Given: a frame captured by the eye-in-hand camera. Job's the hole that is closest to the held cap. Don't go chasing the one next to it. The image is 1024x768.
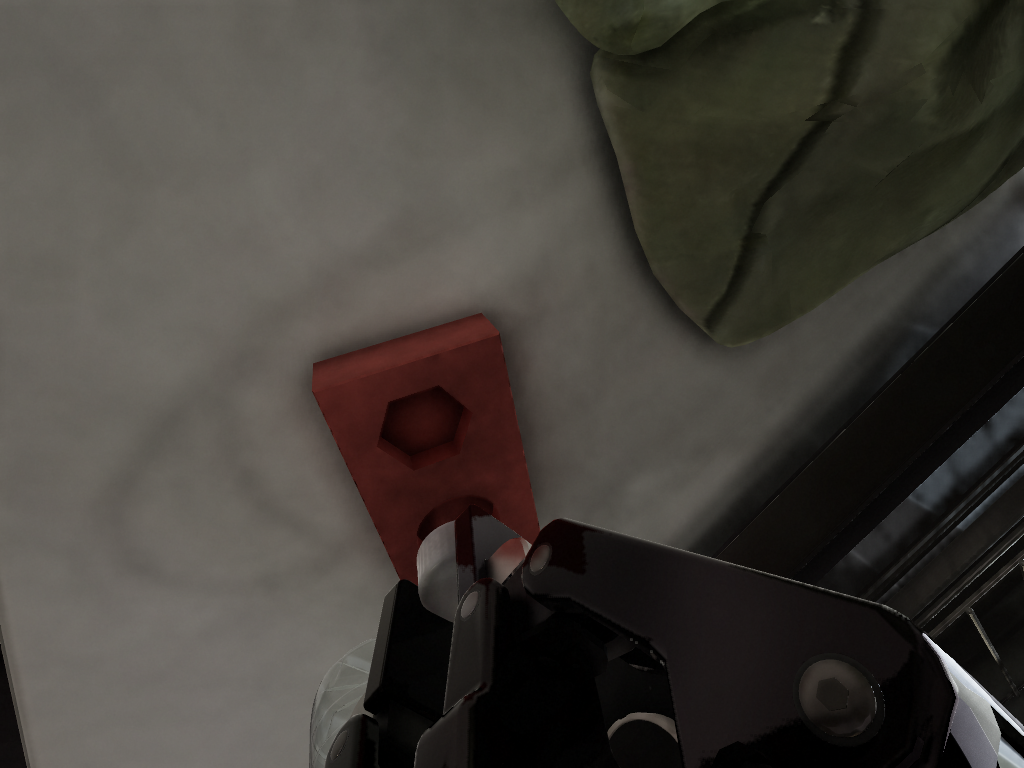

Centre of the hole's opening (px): x=459, y=530
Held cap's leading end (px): x=462, y=556
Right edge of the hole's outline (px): x=499, y=513
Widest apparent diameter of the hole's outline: 88 px
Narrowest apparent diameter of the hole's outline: 62 px
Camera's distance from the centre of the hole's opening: 16.5 cm
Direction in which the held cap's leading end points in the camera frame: [-0.20, -0.36, 0.91]
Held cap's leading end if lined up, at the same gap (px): x=471, y=565
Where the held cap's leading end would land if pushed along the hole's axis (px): x=450, y=521
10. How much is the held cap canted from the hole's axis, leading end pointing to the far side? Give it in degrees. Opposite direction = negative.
7
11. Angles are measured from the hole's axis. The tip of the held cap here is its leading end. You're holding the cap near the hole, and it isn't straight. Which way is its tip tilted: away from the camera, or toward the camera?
away
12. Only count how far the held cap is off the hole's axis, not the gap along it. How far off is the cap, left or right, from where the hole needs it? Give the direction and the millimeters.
1.8 mm left
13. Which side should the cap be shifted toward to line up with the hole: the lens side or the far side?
the far side
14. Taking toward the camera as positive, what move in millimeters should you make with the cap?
-5.1 mm
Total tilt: 10°
